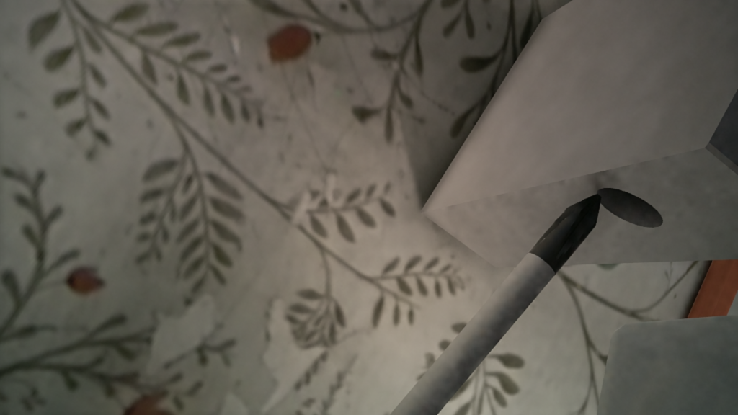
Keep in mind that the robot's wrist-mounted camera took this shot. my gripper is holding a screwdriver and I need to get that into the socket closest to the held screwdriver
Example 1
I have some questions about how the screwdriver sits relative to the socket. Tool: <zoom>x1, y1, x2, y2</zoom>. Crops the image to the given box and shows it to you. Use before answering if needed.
<zoom>478, 100, 738, 360</zoom>
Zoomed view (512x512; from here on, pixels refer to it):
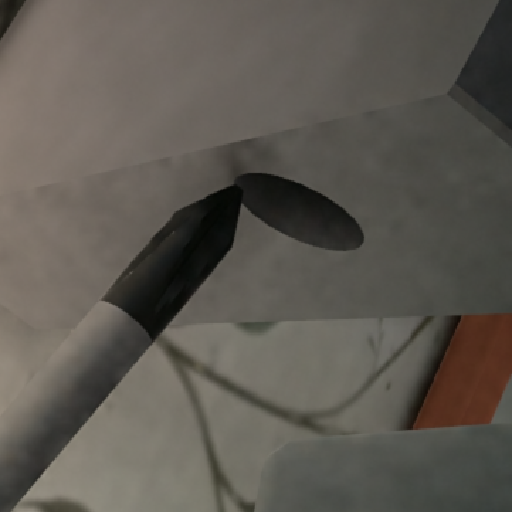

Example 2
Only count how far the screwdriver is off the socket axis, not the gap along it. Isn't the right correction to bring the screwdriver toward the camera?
Yes

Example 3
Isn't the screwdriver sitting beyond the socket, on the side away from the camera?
Yes

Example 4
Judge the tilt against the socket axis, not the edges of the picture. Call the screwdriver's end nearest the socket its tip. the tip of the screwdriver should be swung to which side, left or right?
left

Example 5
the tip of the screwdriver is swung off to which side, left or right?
right

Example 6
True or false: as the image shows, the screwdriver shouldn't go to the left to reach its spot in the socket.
True
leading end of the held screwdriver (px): (238, 188)
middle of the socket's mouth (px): (297, 212)
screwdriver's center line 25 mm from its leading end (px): (40, 421)
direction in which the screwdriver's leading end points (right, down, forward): [0.66, -0.72, 0.19]
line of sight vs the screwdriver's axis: 68 degrees

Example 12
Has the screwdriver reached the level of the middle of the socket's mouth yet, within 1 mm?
yes
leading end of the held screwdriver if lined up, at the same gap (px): (296, 213)
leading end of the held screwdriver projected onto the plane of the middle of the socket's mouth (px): (238, 187)
